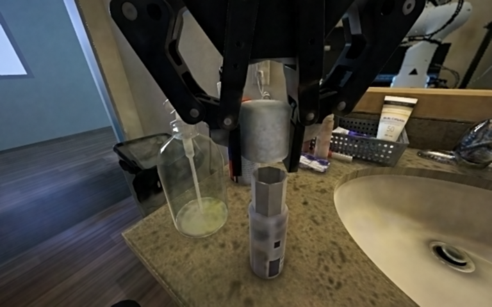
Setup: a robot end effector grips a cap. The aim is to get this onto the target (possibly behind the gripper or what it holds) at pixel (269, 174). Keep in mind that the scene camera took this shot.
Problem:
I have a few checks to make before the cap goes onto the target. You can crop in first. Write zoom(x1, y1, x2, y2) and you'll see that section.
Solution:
zoom(190, 110, 320, 240)
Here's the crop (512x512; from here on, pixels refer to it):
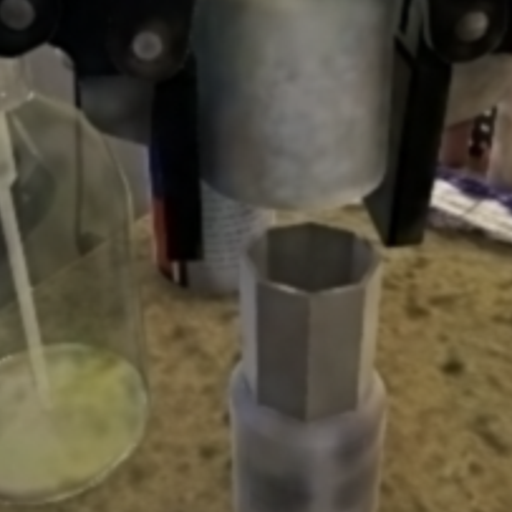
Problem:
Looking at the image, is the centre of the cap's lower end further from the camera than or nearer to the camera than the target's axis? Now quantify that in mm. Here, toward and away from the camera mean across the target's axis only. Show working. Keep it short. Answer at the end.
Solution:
Leading end at (289, 170), target at (310, 254)
Gap along the axis ≈ 22.2 mm
Pushed straight on, it lands at (288, 268)
Its miss has a component of 14.5 px nearer to the camera
Scale that way ≈ 2.69 px/mm
Offset = 14.5 / 2.69 = 5.4 mm
So: Nearer, 5.4 mm
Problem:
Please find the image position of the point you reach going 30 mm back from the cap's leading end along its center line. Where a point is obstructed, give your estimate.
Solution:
(294, 13)
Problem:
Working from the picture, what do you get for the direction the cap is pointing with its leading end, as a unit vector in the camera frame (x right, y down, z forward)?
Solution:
[0.02, 0.89, 0.45]
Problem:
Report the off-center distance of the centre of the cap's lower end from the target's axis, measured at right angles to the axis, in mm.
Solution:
7.1 mm
